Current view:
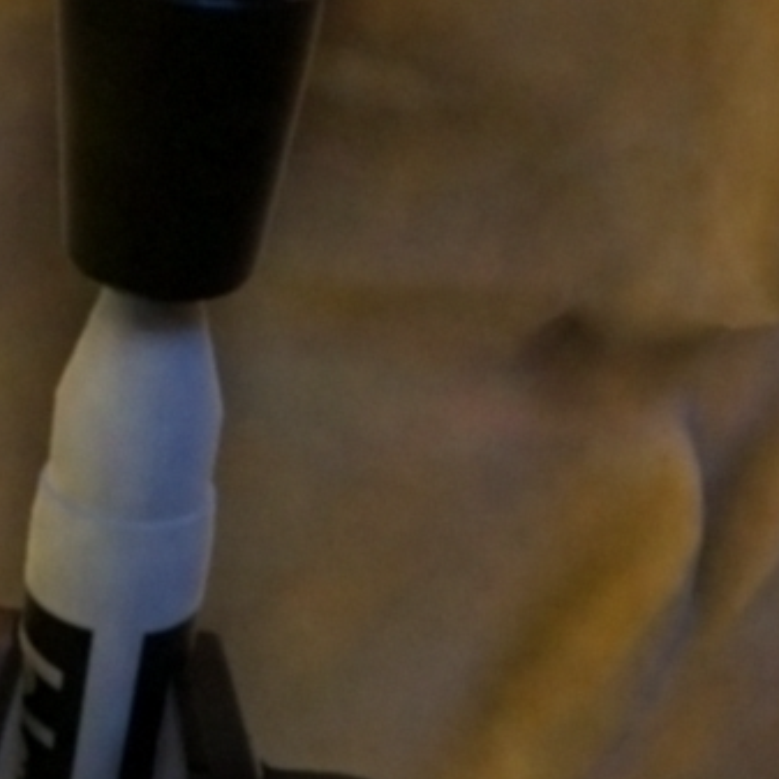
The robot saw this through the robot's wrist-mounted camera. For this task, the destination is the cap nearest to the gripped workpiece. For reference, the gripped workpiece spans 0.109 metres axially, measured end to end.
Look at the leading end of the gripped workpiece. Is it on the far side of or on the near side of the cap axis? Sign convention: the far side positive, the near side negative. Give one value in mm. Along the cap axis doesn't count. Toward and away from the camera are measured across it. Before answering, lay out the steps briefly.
Leading end at [153, 289], cap at [160, 252]
Gap along the axis ≈ 3.5 mm
Pushed straight in, it lands at [158, 252]
Its miss has a component of 0.3 px to the far side
Scale that way ≈ 5.73 px/mm
Offset = 0.3 / 5.73 = 0.1 mm
Answer: 0.1
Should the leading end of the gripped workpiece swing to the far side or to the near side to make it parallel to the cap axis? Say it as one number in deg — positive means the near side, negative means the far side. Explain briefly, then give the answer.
Leading end at [153, 289]
50 mm back along its center line: [89, 744]
If it were straight, that would be at [102, 662]
The difference has a component of 91.1 px to the near side
At about 7.23 px/mm, that's 91.1 / 7.23 = 12.6 mm
Its rear end leans asin(12.6 / 50) = 15° that way, so its leading end points to the far side
Answer: 15
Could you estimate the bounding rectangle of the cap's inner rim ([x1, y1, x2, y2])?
[70, 213, 250, 299]
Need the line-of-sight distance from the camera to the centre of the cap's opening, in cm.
7.6 cm
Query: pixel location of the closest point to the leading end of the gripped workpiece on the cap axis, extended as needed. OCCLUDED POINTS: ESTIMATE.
[155, 289]
